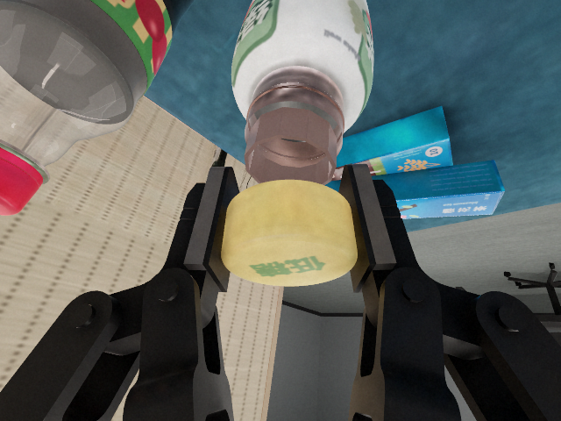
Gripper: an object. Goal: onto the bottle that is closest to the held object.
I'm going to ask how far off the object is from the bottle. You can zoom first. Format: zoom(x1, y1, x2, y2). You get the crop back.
zoom(180, 110, 390, 320)
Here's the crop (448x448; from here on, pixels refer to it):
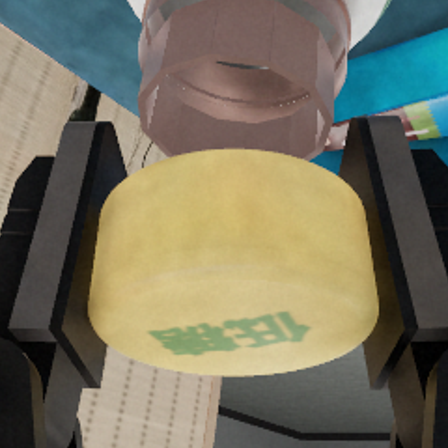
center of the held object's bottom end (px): (231, 231)
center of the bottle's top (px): (233, 126)
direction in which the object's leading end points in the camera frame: [0.01, -0.83, 0.55]
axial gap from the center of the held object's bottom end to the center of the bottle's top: 21.9 mm
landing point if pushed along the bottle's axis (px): (245, 120)
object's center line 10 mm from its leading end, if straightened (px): (224, 292)
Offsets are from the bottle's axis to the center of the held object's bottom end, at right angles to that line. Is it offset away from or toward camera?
Toward
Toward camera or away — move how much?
2.0 mm away from the camera.
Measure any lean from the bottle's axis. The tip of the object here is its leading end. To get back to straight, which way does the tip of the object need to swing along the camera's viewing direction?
Toward the camera
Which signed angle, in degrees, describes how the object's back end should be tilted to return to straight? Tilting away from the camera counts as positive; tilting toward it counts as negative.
+5°
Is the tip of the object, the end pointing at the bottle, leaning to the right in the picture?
No
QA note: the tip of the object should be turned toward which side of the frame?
Right
